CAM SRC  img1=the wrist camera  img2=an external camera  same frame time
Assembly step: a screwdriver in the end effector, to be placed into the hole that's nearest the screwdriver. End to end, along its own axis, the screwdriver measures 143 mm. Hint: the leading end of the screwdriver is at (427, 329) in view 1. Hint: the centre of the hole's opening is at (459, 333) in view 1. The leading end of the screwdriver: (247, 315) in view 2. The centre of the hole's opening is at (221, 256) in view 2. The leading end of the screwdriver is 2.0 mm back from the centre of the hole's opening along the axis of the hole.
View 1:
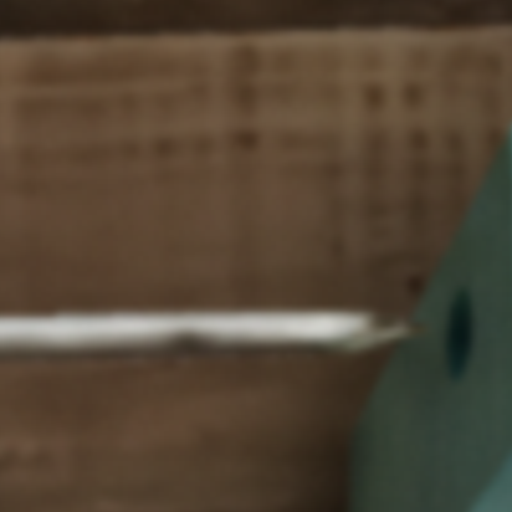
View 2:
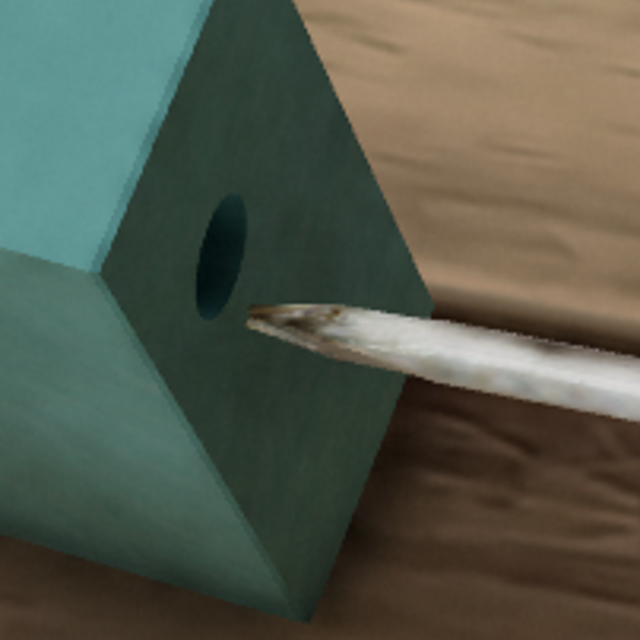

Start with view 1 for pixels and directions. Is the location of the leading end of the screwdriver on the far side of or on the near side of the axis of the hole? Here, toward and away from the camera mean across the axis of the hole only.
Far side
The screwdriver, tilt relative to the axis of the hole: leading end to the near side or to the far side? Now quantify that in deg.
0.2° to the near side
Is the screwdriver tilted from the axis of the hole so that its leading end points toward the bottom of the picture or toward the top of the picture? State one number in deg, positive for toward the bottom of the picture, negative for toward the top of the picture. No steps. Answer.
-6.1
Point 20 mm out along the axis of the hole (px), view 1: (248, 315)
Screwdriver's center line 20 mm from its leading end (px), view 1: (219, 333)
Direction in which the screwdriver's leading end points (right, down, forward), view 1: [0.99, -0.02, 0.16]
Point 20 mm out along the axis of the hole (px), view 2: (470, 324)
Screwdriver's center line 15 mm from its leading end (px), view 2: (440, 353)
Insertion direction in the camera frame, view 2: [-0.93, -0.23, 0.30]
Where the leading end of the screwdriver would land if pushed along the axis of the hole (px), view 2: (222, 308)
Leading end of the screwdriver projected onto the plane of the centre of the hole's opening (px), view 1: (447, 331)
